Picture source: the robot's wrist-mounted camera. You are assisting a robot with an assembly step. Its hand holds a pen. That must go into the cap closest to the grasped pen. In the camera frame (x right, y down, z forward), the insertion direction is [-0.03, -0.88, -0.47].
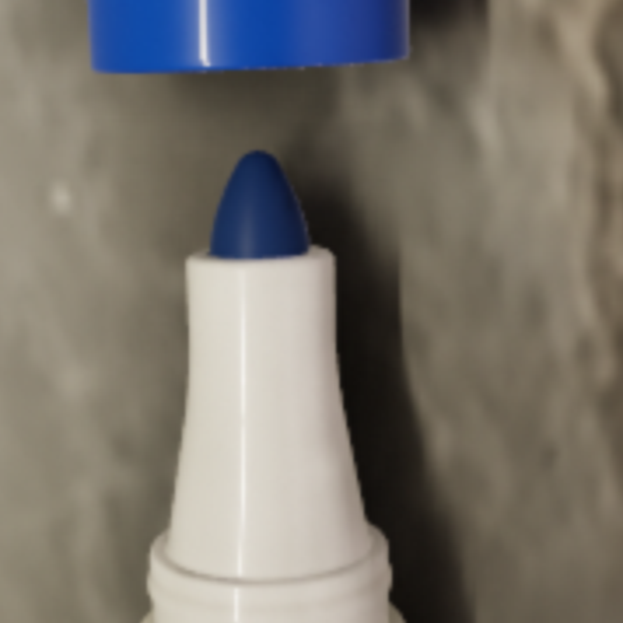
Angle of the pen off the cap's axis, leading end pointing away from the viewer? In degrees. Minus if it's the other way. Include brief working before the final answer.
Leading end at [257, 150]
20 mm back along its center line: [268, 555]
If it were straight, that would be at [274, 545]
The difference has a component of 10.0 px toward the viewer
At about 7.97 px/mm, that's 10.0 / 7.97 = 1.3 mm
Its back end leans asin(1.3 / 20) = 4° that way, so its leading end points away from the viewer
=> 4
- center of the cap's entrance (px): [250, 61]
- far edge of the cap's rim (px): [250, 55]
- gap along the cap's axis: 4.3 mm
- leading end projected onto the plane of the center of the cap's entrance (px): [253, 59]
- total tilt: 4 degrees
